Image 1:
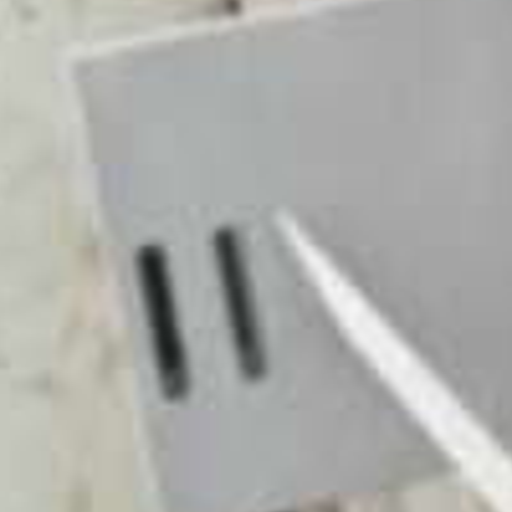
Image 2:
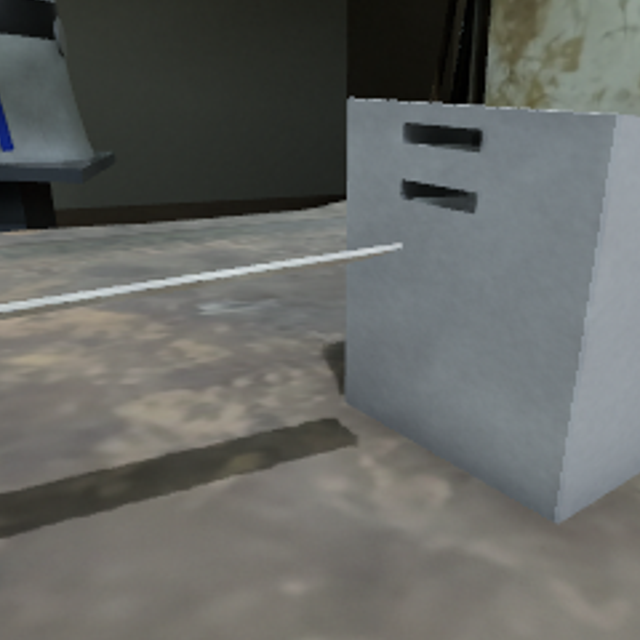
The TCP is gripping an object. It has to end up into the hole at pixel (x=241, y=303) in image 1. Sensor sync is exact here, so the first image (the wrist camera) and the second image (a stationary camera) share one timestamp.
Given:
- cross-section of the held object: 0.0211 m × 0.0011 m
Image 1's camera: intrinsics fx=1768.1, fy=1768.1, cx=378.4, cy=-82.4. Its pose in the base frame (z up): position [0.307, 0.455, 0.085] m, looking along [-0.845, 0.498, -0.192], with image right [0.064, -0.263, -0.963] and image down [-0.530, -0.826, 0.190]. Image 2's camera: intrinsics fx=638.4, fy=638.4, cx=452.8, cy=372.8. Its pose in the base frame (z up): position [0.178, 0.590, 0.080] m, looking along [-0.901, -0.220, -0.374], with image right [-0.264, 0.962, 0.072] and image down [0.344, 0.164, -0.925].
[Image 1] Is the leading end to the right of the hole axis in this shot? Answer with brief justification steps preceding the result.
Leading end at (313, 271), hole at (241, 303)
Gap along the axis ≈ 21.0 mm
Pushed straight in, it lands at (293, 251)
Its miss has a component of 52.5 px right
Scale that way ≈ 6.29 px/mm
Offset = 52.5 / 6.29 = 8.3 mm
Final answer: yes
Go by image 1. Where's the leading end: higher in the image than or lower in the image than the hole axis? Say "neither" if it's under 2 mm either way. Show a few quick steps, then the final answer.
Leading end at (313, 271), hole at (241, 303)
Gap along the axis ≈ 21.0 mm
Pushed straight in, it lands at (293, 251)
Its miss has a component of 49.9 px toward the top of the picture
Scale that way ≈ 6.37 px/mm
Offset = 49.9 / 6.37 = 7.8 mm
Final answer: higher
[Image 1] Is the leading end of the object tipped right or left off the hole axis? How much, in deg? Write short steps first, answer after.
Leading end at (313, 271)
50 mm back along its center line: (424, 395)
If it were straight, that would be at (376, 334)
The difference has a component of 49.1 px right
At about 8.19 px/mm, that's 49.1 / 8.19 = 6.0 mm
Its rear end leans asin(6.0 / 50) = 7° that way, so its leading end points left
Final answer: 7° left
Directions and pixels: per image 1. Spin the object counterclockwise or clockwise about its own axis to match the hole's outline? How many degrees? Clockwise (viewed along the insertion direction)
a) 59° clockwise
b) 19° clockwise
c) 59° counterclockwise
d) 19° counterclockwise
b
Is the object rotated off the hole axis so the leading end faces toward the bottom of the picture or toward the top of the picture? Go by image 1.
up
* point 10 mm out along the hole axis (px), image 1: (248, 314)
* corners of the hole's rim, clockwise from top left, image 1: (212, 230), (239, 224), (270, 375), (242, 382)
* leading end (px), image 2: (377, 253)
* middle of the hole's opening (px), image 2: (436, 195)
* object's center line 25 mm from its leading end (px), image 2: (254, 272)
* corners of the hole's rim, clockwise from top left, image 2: (401, 179), (477, 192), (475, 214), (400, 198)
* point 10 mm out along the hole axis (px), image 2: (402, 197)
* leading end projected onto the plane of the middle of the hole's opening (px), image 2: (452, 244)
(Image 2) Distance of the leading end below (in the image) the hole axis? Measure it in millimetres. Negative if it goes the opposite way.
10.8
